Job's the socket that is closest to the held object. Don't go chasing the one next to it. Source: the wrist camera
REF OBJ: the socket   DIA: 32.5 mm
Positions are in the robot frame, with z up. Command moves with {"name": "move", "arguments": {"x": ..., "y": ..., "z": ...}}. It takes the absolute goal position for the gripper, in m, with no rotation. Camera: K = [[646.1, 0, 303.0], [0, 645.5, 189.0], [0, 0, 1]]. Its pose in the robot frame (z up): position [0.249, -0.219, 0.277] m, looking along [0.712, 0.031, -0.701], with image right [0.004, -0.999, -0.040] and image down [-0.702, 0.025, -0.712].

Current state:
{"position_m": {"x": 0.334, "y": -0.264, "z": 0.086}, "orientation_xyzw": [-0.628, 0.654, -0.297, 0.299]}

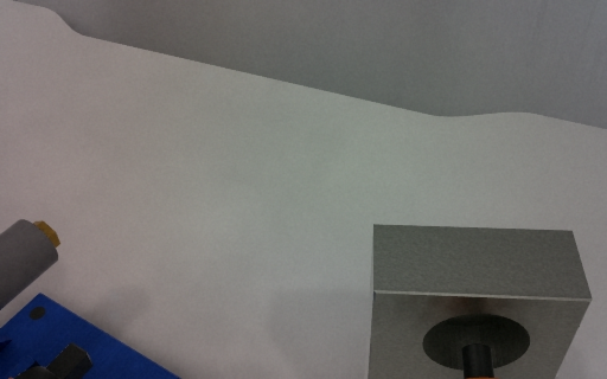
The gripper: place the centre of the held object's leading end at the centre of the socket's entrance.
{"name": "move", "arguments": {"x": 0.335, "y": -0.264, "z": 0.086}}
